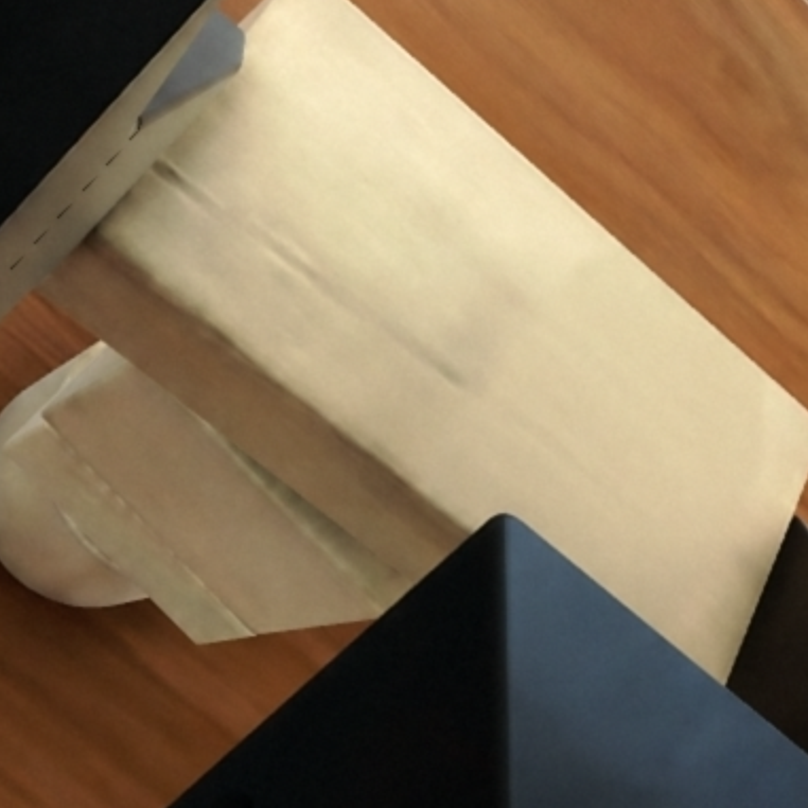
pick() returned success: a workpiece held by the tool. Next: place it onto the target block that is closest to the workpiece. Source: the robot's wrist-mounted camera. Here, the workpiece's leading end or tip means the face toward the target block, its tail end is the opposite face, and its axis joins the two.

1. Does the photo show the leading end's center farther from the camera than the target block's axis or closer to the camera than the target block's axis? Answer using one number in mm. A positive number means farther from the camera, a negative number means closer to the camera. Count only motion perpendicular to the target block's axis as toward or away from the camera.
1.8
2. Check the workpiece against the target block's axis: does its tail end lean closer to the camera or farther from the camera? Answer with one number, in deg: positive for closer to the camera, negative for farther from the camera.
-1
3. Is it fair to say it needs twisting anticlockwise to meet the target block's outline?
No
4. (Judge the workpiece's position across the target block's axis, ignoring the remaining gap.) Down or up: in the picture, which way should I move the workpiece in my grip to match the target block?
up
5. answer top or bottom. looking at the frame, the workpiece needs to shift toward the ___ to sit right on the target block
top
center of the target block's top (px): (376, 367)
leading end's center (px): (416, 381)
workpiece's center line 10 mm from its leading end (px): (479, 355)
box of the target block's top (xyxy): [135, 130, 581, 624]
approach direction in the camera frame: [-0.53, 0.27, 0.81]
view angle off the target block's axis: 30°
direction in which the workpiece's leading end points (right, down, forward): [-0.53, 0.28, 0.80]
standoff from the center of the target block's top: 2.3 mm
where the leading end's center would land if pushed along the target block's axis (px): (403, 386)
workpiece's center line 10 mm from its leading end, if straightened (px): (478, 357)
